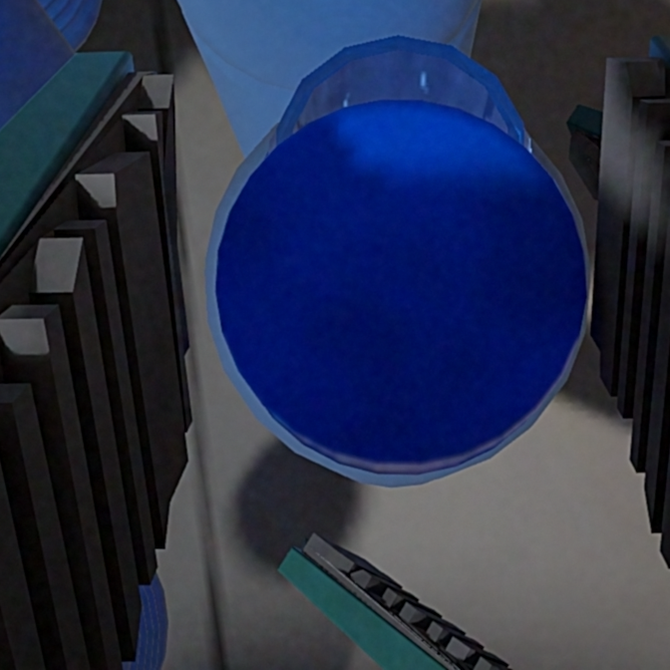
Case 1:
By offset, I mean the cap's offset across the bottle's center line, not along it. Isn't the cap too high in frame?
No
